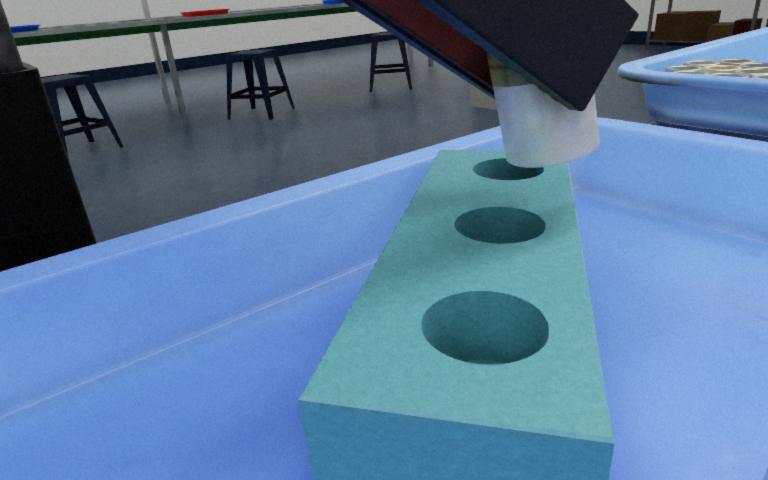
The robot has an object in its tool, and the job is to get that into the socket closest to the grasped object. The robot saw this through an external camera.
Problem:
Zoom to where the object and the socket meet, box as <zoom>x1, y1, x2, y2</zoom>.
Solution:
<zoom>390, 0, 710, 320</zoom>
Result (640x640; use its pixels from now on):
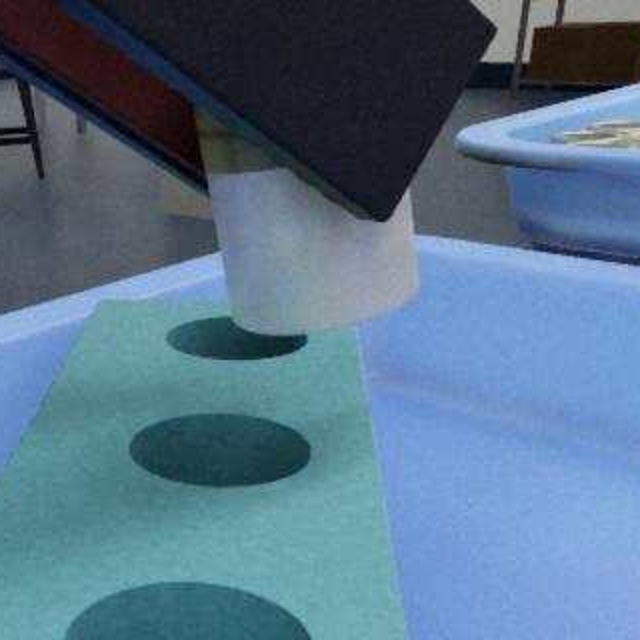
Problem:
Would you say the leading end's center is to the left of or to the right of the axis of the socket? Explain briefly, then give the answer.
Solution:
Leading end at x=324, y=302, socket at x=219, y=447
Gap along the axis ≈ 17.8 mm
Pushed straight in, it lands at x=315, y=429
Its miss has a component of 94.7 px to the right
Scale that way ≈ 7.68 px/mm
Offset = 94.7 / 7.68 = 12.3 mm
Final answer: Right
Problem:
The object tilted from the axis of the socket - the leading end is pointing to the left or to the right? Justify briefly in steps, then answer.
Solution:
Leading end at x=324, y=302
10 mm back along its center line: x=313, y=226
If it were straight, that would be at x=329, y=224
The difference has a component of 16.5 px to the left
At about 8.37 px/mm, that's 16.5 / 8.37 = 2.0 mm
Its top leans asin(2.0 / 10) = 12° that way, so its leading end points to the right
Final answer: Right
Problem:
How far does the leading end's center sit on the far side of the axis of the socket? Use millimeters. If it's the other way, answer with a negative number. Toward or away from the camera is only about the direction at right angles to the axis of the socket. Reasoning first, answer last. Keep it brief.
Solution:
Leading end at x=324, y=302, socket at x=219, y=447
Gap along the axis ≈ 17.8 mm
Pushed straight in, it lands at x=315, y=429
Its miss has a component of 21.9 px further from the camera
Scale that way ≈ 2.96 px/mm
Offset = 21.9 / 2.96 = 7.4 mm
Final answer: 7.4
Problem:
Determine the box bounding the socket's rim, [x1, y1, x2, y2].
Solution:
[128, 413, 311, 487]
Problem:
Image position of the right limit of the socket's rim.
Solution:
x=313, y=451
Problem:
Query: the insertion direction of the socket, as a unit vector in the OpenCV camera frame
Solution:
[0.07, 0.90, 0.43]
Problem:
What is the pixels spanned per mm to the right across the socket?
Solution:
7.7
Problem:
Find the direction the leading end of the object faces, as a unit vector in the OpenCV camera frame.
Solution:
[0.26, 0.88, 0.39]
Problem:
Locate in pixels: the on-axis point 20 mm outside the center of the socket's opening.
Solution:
x=223, y=301
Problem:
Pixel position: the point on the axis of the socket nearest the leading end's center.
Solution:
x=223, y=318
